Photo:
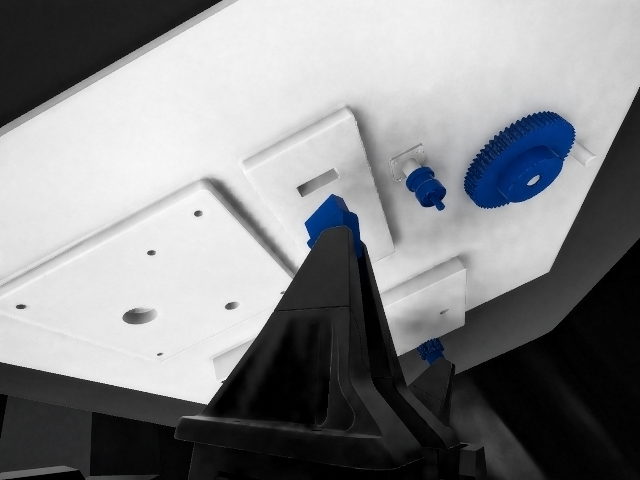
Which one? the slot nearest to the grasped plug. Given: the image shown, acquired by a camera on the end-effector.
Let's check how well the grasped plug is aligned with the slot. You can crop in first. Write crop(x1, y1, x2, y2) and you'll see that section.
crop(250, 130, 360, 240)
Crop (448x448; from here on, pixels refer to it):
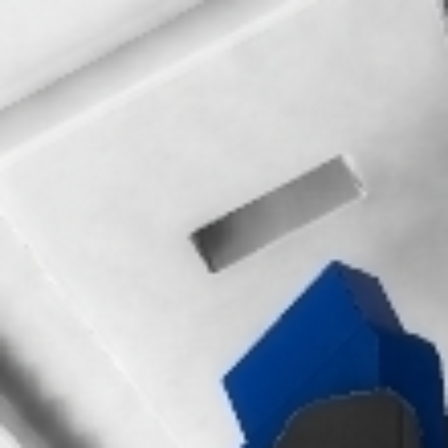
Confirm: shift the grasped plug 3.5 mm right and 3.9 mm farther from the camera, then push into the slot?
No. Turn the grasped plug 30° clockwise, as seen from its rear end. Then make that move, and push it straight in.
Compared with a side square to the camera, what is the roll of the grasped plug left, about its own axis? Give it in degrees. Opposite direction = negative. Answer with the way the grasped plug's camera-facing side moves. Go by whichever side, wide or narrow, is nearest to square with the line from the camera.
33
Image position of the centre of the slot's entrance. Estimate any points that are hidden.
(279,215)
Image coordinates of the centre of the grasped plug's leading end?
(298,329)
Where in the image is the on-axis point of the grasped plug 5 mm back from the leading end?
(314,365)
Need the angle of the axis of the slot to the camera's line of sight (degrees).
46°
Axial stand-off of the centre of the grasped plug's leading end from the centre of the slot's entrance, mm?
19.1 mm
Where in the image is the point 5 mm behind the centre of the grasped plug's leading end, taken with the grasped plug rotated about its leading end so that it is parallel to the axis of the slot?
(315,364)
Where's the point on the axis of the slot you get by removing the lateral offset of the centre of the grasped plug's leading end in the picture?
(339,335)
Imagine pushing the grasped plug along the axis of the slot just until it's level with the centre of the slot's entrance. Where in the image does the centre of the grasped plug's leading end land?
(239,207)
